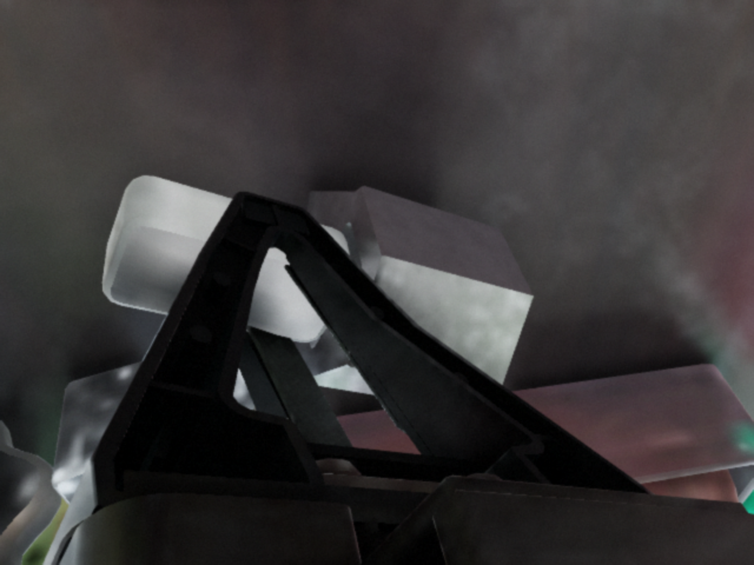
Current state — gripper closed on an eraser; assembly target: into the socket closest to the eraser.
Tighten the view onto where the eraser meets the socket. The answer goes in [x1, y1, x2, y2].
[30, 80, 430, 480]
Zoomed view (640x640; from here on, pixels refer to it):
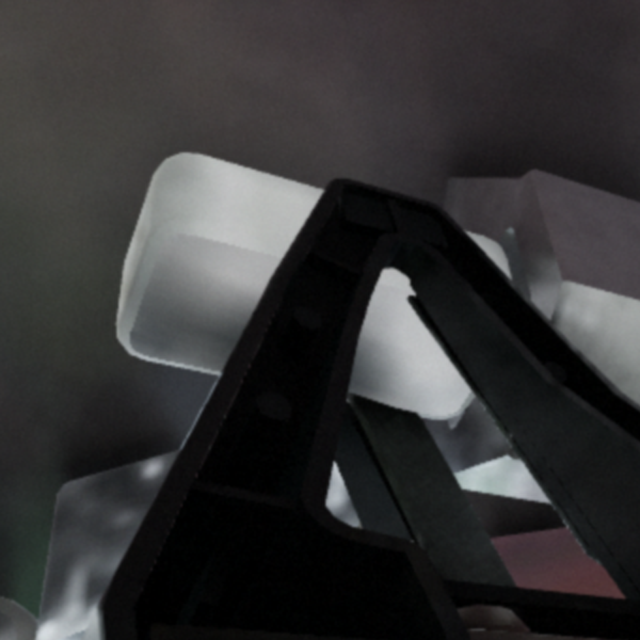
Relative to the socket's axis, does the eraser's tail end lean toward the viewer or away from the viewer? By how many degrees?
0°
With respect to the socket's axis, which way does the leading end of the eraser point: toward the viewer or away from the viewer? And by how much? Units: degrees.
0°
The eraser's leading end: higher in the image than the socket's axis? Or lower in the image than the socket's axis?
lower
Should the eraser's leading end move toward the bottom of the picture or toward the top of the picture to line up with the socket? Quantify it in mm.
up, 0.8 mm
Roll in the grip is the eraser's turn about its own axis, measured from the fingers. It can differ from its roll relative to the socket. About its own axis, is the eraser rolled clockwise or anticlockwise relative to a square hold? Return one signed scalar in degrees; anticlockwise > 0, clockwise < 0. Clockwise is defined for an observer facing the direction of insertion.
-1
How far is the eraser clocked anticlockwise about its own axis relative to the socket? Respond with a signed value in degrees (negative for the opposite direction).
-1
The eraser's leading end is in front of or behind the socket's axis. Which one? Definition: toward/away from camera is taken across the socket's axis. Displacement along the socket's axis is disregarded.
in front
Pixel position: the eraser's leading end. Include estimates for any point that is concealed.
(487, 336)
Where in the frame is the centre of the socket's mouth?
(480, 328)
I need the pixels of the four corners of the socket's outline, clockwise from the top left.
(511, 221), (533, 304), (450, 434), (435, 349)
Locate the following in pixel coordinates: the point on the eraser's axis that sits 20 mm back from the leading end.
(333, 299)
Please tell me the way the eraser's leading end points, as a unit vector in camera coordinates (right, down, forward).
[0.87, 0.22, 0.45]
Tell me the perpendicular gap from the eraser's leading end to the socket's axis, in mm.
4.1 mm
